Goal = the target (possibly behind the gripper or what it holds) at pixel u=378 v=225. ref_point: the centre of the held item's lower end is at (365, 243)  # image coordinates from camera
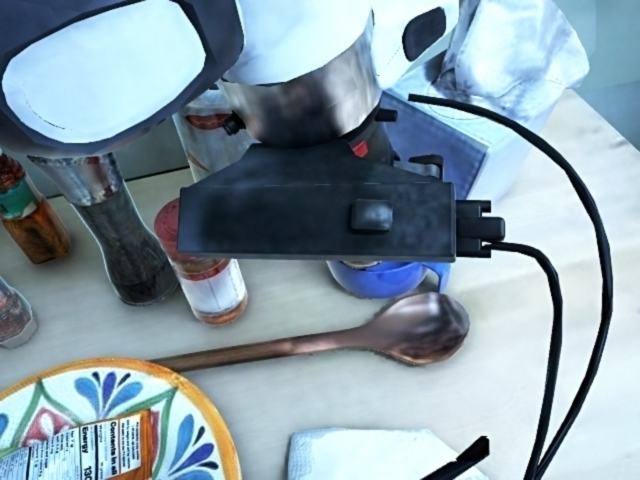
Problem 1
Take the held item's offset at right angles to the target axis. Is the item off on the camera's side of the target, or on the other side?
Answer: the camera's side
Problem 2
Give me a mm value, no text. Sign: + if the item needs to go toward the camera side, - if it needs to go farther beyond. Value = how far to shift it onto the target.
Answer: -33.8
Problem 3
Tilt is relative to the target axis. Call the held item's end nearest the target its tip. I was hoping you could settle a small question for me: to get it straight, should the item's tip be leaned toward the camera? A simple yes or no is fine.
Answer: Yes
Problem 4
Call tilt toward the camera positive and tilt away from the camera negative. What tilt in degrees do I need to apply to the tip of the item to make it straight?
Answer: +11°
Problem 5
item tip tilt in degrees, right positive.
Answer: 10
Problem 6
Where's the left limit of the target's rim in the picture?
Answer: (322, 227)
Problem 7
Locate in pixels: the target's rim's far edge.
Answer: (376, 187)
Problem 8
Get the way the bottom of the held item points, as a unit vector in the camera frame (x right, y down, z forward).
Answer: [0.27, 0.50, 0.82]
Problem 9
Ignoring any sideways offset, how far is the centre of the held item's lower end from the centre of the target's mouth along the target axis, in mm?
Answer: 14.4 mm
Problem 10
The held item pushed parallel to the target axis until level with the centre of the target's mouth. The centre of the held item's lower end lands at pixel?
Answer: (365, 254)
